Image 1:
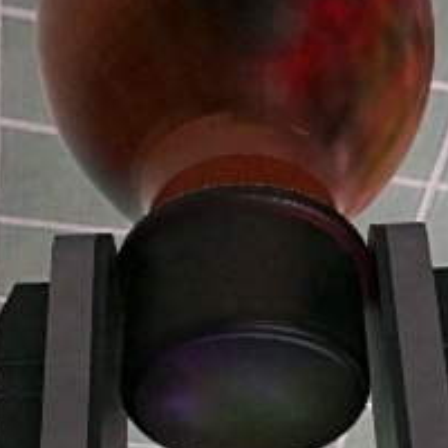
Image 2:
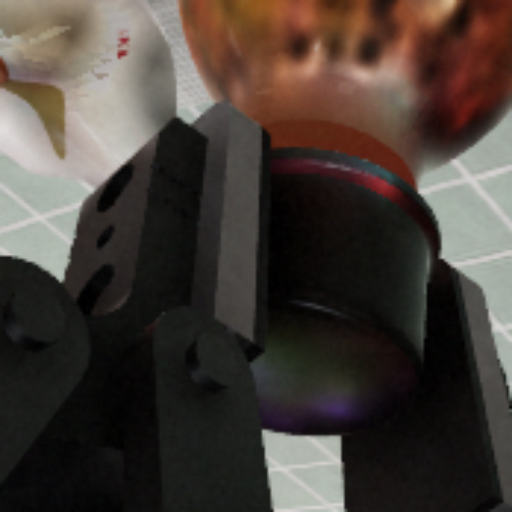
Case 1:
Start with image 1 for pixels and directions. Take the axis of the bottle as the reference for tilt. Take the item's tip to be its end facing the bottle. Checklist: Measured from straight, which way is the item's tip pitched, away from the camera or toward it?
The tip is pitched 4° toward the camera.
